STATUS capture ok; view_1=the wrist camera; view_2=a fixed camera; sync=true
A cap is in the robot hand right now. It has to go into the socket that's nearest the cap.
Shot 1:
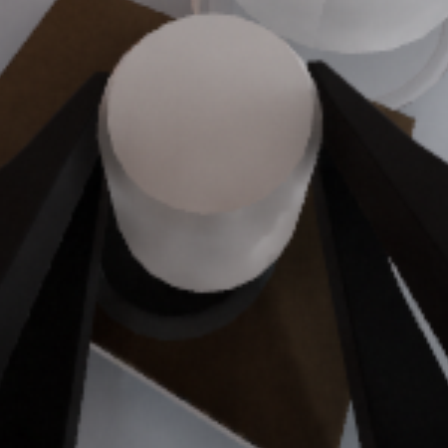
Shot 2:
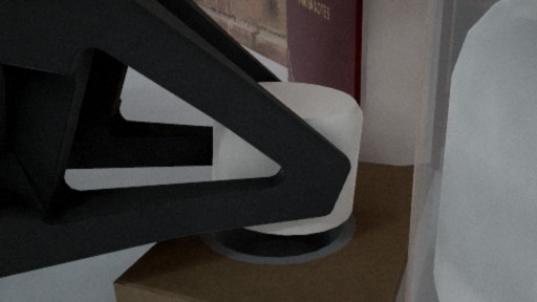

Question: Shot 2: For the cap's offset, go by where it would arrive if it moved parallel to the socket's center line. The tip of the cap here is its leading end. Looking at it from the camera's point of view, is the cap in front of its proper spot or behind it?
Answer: front
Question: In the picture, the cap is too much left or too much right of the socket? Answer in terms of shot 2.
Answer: Too much right
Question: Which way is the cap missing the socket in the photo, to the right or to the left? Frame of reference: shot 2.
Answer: It's missing it to the right.
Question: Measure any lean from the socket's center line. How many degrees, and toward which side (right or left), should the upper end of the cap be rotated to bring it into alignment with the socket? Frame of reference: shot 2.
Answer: 4° to the left
